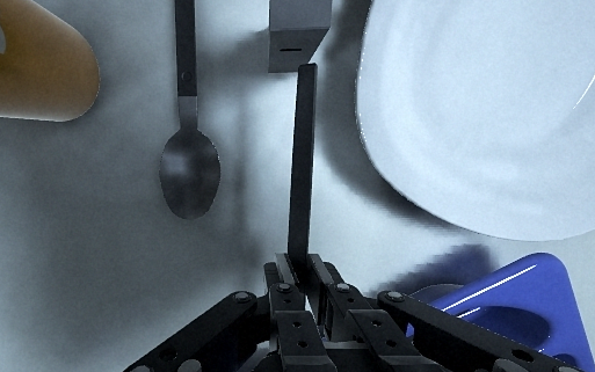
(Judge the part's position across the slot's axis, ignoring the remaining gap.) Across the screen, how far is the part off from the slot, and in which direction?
7.9 mm to the right

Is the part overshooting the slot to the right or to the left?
right

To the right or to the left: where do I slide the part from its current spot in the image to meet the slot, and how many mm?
To the left, 7.9 mm
